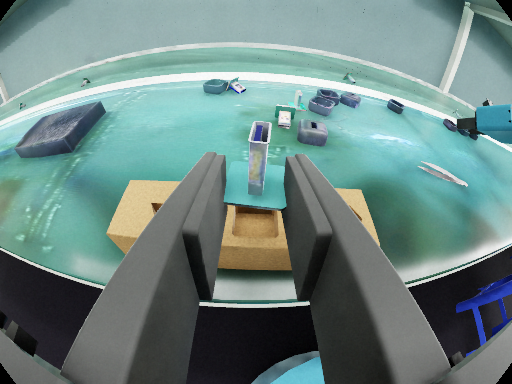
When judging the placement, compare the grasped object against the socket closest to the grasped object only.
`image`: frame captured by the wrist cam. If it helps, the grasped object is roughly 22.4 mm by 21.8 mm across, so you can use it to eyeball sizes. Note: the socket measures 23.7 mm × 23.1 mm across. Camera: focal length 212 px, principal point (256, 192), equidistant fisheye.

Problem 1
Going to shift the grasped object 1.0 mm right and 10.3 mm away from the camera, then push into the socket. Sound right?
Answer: No. Tilt the grasped object's top 4° toward the camera, pivoting on its leading end. Roll it 6° counterclockwise, as seen from its top. Then make that move, and guide it straight in.

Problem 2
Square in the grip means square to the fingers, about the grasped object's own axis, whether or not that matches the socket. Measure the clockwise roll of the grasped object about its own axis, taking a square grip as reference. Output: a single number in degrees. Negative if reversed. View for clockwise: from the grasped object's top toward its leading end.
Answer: 6

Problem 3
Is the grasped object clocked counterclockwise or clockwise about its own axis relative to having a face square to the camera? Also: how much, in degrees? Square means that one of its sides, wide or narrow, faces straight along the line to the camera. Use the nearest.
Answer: 3° clockwise
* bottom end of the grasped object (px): (255, 187)
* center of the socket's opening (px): (255, 217)
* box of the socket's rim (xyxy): [231, 198, 278, 237]
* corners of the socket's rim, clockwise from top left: (235, 198), (276, 200), (278, 237), (231, 236)
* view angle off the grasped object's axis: 47°
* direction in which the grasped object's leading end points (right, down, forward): [-0.05, 0.71, 0.70]
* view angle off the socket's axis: 34°
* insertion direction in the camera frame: [-0.05, 0.66, 0.75]
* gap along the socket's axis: 34.1 mm
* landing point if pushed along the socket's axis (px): (252, 234)
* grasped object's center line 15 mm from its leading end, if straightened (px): (258, 154)
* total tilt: 4°
